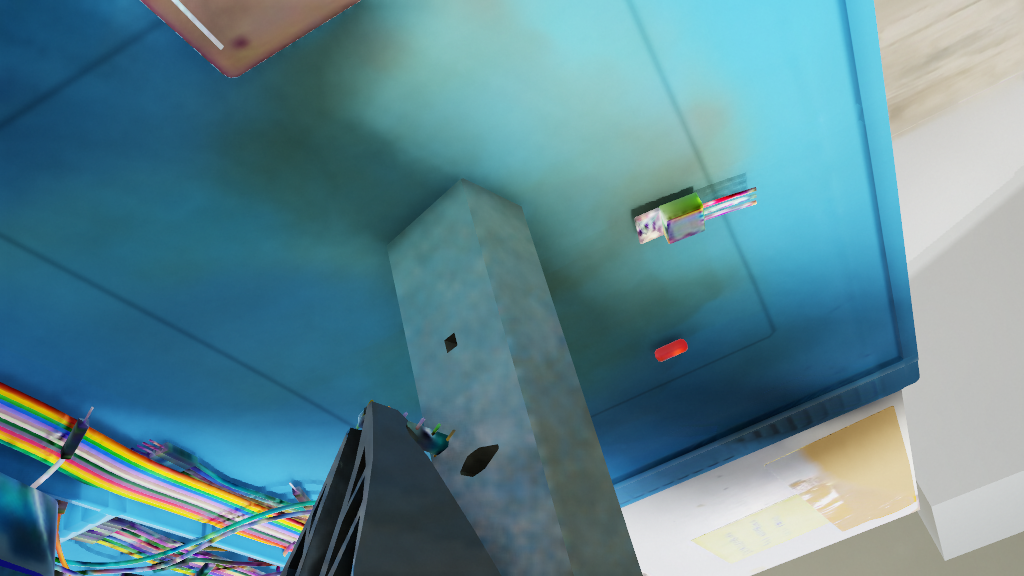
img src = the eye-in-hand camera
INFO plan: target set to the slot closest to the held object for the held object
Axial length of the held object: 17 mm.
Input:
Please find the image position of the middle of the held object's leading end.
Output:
(448,445)
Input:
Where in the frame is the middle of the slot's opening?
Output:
(479,460)
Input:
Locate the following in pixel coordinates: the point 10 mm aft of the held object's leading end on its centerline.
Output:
(398,426)
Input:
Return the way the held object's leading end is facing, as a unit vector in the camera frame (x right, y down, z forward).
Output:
[0.80, 0.39, 0.46]
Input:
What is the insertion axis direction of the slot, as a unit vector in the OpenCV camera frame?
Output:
[0.68, 0.27, 0.68]
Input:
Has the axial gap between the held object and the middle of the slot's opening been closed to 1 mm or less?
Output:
no
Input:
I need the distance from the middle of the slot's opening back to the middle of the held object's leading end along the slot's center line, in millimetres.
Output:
7.2
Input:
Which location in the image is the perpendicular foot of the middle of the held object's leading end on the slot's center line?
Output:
(449,454)
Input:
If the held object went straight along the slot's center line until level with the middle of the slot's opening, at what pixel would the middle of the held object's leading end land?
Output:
(478,451)
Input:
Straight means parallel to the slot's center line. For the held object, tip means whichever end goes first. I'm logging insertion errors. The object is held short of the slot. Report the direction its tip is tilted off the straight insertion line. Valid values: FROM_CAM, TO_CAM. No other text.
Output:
TO_CAM
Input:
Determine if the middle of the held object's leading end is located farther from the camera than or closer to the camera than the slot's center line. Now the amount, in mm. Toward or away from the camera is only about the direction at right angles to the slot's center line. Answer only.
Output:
0.6 mm farther
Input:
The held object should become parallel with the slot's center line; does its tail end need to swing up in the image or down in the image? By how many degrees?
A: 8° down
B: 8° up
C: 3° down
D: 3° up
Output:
A
